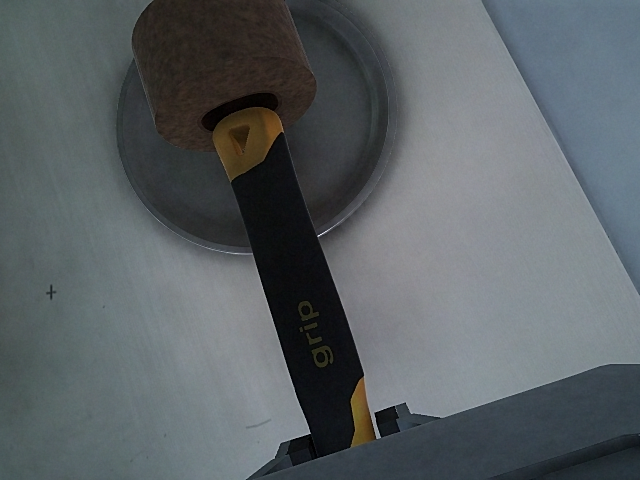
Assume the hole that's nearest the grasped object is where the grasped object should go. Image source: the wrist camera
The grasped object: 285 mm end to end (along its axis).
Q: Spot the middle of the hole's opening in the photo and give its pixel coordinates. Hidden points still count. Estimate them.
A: [240, 113]
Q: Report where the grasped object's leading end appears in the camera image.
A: [243, 118]
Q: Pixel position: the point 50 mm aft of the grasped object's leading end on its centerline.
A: [269, 203]
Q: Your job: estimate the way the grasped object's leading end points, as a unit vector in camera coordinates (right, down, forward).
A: [-0.31, -0.92, 0.25]
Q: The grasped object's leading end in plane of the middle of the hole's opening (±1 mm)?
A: yes
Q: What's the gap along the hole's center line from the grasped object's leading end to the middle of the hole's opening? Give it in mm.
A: 0.8 mm
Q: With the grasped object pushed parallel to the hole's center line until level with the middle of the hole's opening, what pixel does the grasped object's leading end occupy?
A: [242, 117]
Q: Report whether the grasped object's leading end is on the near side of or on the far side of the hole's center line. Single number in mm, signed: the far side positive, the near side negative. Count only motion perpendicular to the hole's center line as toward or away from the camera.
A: 5.0
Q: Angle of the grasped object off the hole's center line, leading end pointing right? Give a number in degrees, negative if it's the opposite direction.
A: 1.2
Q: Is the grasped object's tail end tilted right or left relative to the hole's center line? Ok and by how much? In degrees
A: left, 1.2°
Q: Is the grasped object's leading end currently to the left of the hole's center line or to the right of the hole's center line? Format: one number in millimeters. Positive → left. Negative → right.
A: -0.2
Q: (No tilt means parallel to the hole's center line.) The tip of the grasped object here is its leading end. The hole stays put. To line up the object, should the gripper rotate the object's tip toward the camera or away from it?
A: Rotate the tip 6.6° toward the camera.
